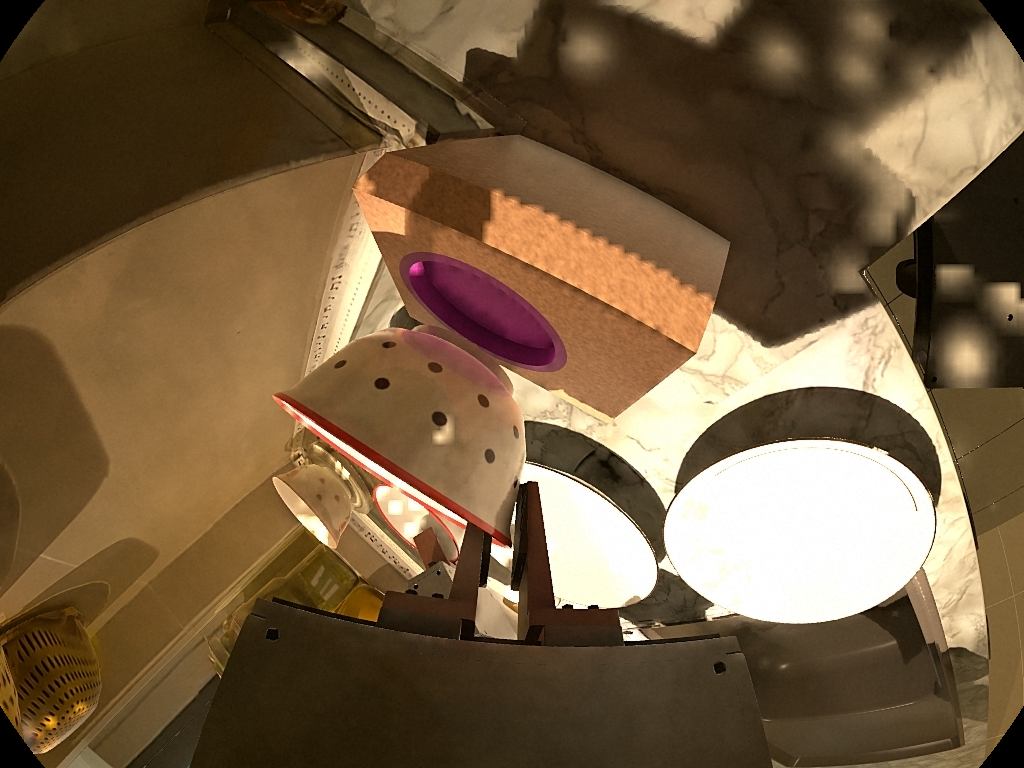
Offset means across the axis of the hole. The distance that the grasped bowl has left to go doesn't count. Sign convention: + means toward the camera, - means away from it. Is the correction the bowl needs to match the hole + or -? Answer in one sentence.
The correction is +.

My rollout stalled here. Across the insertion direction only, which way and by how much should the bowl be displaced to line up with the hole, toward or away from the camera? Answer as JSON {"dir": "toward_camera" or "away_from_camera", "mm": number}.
{"dir": "toward_camera", "mm": 7}

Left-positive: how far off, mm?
-4 mm

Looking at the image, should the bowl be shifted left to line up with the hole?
Yes

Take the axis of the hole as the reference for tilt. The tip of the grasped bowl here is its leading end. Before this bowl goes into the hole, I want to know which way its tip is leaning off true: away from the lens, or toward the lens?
Away from the lens

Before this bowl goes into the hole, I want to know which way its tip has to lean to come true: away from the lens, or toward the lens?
Toward the lens

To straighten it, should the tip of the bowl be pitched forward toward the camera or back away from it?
The tip should be pitched forward toward the camera.
